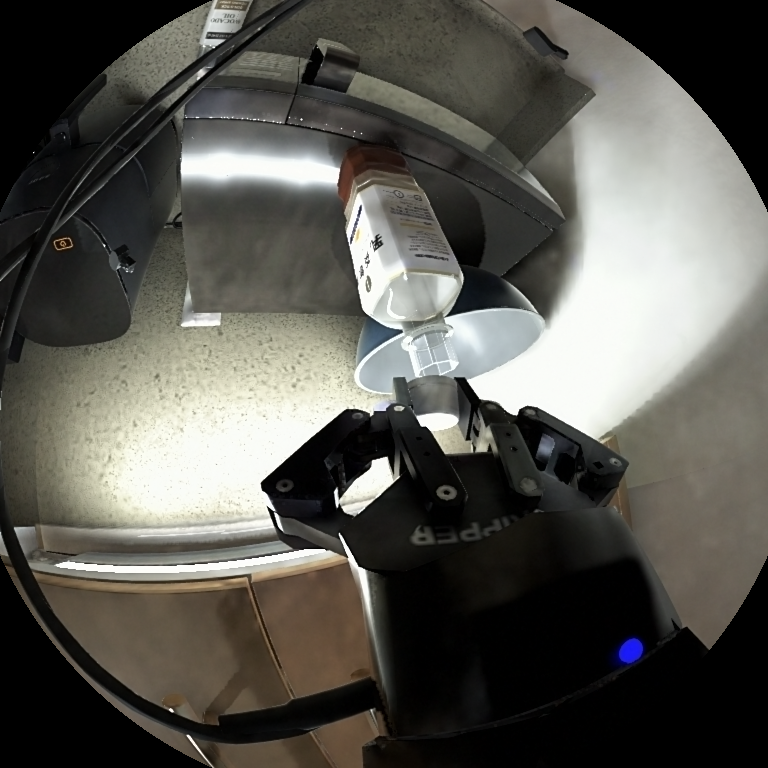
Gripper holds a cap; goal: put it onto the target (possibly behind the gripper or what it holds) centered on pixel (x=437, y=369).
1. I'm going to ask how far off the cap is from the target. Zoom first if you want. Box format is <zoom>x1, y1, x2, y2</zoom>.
<zoom>350, 330, 470, 450</zoom>
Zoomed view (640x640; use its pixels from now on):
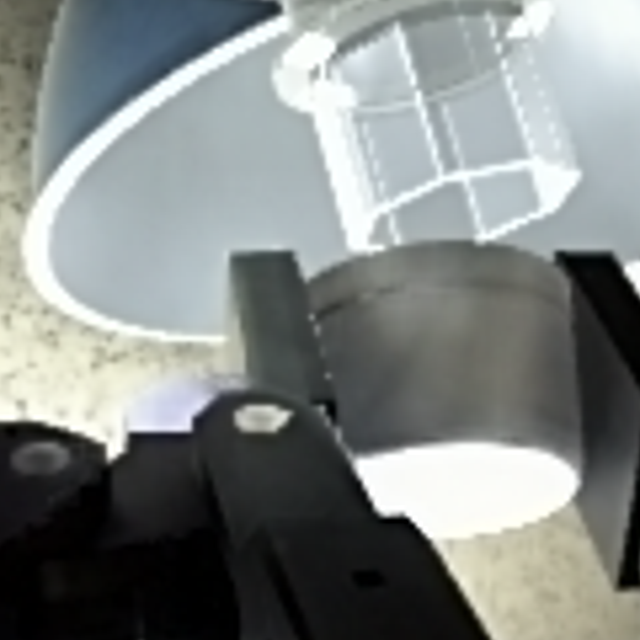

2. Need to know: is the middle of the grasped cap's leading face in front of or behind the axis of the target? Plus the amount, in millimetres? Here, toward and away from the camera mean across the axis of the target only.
behind, 3.1 mm

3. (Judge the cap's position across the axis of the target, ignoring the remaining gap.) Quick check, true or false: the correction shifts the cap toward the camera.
True

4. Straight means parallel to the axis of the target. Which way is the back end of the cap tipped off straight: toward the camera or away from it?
The back end is tipped toward the camera.

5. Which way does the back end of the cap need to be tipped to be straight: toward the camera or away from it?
The back end needs to be tipped away from the camera.

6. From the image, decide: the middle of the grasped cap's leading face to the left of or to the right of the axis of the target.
left

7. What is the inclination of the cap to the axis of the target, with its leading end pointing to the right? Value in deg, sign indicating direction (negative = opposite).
9

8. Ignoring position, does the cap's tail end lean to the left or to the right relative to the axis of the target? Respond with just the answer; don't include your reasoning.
left
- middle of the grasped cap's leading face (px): (427, 306)
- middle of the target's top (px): (464, 212)
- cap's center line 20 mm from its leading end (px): (442, 478)
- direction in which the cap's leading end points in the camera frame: [-0.01, -0.89, 0.45]
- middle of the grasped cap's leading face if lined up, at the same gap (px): (484, 283)
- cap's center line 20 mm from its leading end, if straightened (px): (473, 482)
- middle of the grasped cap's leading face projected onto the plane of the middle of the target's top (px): (408, 236)
